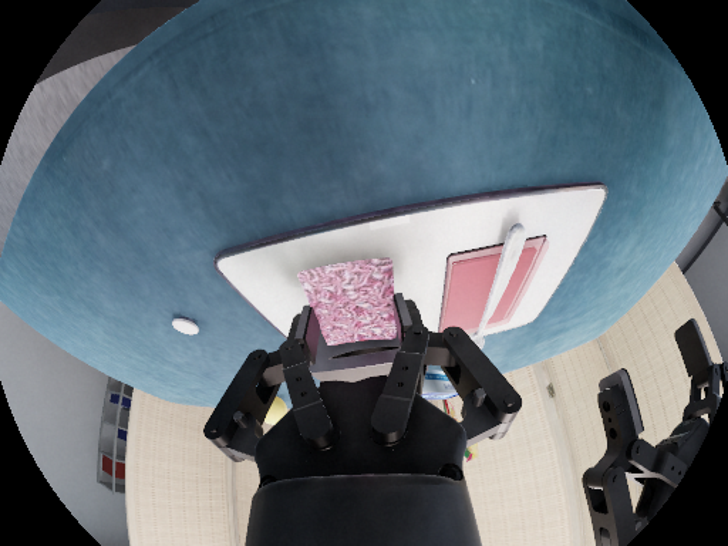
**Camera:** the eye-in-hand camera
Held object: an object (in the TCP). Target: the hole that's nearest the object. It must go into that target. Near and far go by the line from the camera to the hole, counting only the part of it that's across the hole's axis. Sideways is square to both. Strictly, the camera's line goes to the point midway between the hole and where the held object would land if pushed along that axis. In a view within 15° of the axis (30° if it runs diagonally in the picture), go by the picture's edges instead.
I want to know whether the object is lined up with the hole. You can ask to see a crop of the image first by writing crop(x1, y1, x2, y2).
crop(300, 240, 450, 390)
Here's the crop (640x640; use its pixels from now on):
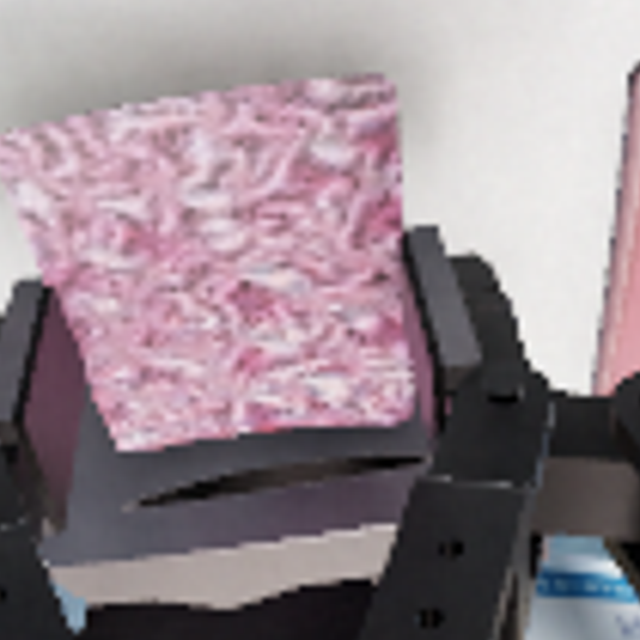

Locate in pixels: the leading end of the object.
(265, 434)

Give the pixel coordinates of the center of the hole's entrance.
(276, 477)

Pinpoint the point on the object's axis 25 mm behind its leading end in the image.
(247, 360)

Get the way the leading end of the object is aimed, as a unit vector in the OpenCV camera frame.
[0.11, 0.71, 0.70]

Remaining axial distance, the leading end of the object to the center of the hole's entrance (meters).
Unclear at this size: about 0.0000 to 0.0200 m. A closer look would settle it.

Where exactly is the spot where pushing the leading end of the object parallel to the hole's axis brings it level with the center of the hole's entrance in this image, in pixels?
(275, 453)

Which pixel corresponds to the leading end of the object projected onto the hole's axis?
(266, 459)

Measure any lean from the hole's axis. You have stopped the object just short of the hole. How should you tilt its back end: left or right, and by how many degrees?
Left, 8°

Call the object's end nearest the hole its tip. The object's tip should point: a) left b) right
b

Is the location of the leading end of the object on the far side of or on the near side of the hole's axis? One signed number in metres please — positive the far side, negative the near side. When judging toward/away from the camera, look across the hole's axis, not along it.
0.0046

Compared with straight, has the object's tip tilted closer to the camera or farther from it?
Closer to the camera.

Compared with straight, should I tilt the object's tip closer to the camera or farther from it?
Farther from the camera.
